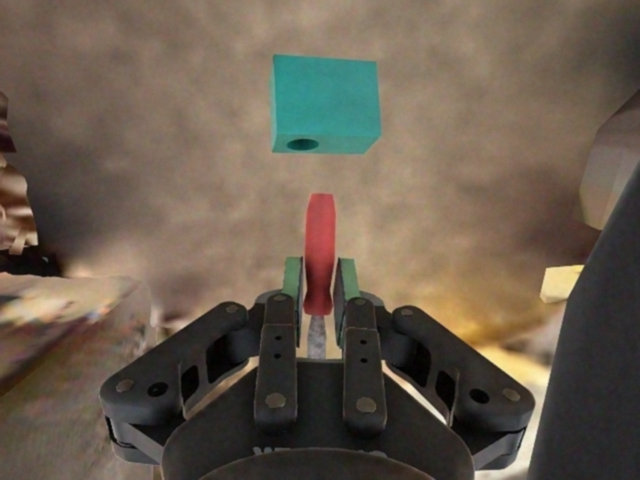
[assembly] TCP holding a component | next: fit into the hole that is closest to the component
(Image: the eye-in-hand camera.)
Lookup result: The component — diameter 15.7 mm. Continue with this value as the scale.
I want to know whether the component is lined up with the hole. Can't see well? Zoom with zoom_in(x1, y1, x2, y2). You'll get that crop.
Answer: zoom_in(180, 90, 420, 330)
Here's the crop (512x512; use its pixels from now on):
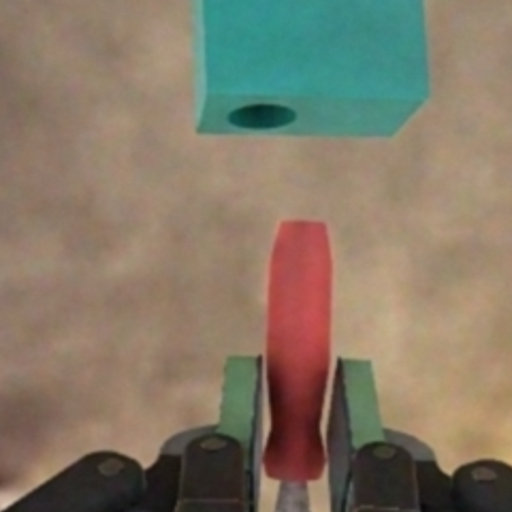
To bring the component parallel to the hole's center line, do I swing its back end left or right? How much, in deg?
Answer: right, 5°
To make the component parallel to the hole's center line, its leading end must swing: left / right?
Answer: left
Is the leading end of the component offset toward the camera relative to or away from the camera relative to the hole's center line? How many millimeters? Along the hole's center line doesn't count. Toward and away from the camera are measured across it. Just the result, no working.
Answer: away, 6.3 mm
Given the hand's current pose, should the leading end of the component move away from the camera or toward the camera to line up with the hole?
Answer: toward
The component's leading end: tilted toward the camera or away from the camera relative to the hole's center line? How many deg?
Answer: toward, 7°
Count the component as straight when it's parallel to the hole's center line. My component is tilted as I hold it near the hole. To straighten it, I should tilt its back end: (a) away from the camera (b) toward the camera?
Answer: b
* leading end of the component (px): [302, 223]
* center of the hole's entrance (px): [262, 117]
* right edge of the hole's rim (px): [297, 115]
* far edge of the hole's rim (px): [263, 129]
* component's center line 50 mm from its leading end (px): [295, 426]
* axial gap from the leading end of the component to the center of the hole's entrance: 25.0 mm
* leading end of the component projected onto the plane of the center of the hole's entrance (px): [297, 124]
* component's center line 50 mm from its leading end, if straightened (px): [313, 428]
